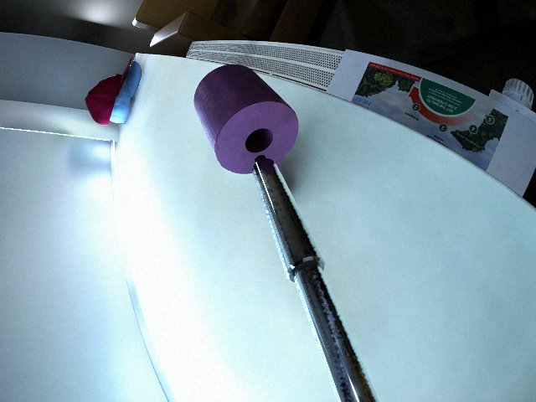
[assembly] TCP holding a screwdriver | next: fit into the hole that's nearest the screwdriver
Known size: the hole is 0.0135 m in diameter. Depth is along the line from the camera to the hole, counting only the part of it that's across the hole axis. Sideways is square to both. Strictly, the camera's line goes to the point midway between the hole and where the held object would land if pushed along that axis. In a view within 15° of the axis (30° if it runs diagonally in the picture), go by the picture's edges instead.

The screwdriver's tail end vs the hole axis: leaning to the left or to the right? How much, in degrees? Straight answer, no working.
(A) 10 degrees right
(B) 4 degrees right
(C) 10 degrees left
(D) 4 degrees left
D
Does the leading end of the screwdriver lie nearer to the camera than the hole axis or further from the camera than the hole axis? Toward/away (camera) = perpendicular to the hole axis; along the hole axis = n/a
Nearer
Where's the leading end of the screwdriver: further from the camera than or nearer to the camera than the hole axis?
Nearer
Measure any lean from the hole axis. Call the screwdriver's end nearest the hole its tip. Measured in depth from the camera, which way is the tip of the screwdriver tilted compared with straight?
Away from the camera
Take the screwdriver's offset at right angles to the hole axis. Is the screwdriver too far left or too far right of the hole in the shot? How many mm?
Left, 3.7 mm
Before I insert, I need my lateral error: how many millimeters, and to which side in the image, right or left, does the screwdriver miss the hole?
3.7 mm, left
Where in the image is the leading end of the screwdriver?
[259, 156]
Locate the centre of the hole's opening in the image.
[259, 141]
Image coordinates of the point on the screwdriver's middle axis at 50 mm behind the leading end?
[295, 244]
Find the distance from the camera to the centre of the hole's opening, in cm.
10.9 cm
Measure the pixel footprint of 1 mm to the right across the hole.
2.3
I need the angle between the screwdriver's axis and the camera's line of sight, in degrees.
28 degrees
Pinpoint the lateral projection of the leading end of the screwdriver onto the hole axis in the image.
[268, 154]
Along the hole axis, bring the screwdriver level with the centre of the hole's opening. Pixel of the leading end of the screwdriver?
[250, 142]
